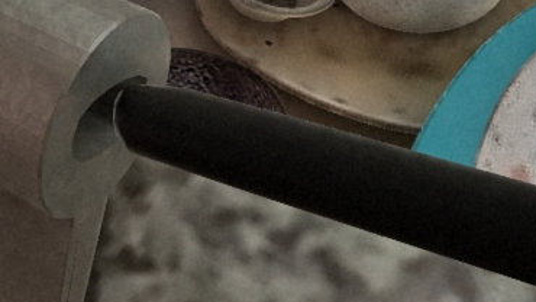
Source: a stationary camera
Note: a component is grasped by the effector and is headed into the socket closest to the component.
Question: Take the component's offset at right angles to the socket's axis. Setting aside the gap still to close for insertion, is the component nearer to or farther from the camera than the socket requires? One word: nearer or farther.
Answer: nearer

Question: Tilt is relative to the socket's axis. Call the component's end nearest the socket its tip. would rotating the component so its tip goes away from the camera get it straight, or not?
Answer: no

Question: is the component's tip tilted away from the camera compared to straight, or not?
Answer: yes

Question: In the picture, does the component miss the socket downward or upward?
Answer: It misses upward in the picture.

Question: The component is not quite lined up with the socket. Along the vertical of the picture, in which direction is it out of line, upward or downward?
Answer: Upward

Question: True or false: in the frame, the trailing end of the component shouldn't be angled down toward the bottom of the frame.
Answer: False
